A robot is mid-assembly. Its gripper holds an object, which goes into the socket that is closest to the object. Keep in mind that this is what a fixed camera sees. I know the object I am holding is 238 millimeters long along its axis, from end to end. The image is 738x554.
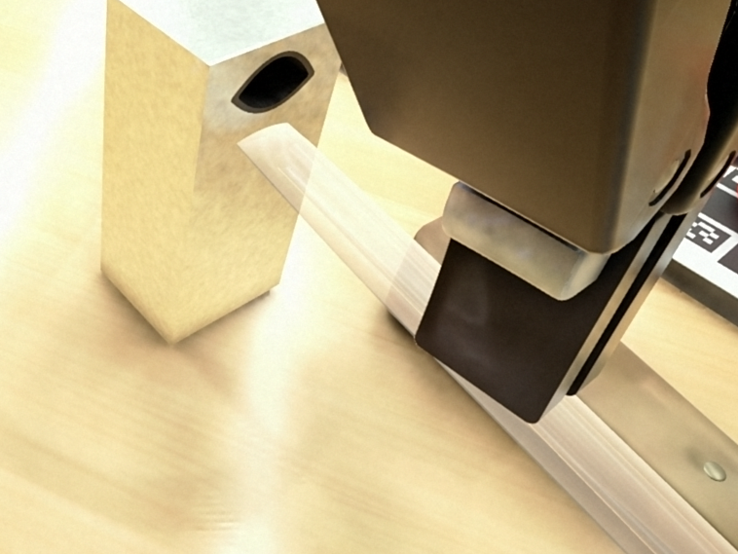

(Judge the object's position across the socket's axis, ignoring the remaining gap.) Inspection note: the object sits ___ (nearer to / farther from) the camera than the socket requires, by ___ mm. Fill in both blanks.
Farther from, 1.8 mm
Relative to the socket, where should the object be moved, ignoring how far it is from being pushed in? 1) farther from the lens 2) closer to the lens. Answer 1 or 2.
2
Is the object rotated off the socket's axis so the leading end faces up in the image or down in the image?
Up
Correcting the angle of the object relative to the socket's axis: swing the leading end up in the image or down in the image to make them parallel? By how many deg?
Down, 7 deg
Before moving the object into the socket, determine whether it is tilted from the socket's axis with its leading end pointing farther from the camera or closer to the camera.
Closer
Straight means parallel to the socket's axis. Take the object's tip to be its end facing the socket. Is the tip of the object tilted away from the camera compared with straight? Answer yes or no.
no
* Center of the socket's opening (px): (275, 82)
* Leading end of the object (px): (262, 132)
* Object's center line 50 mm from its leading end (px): (462, 331)
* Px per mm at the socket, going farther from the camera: 3.0
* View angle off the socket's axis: 57 deg
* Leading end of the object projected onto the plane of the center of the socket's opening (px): (251, 124)
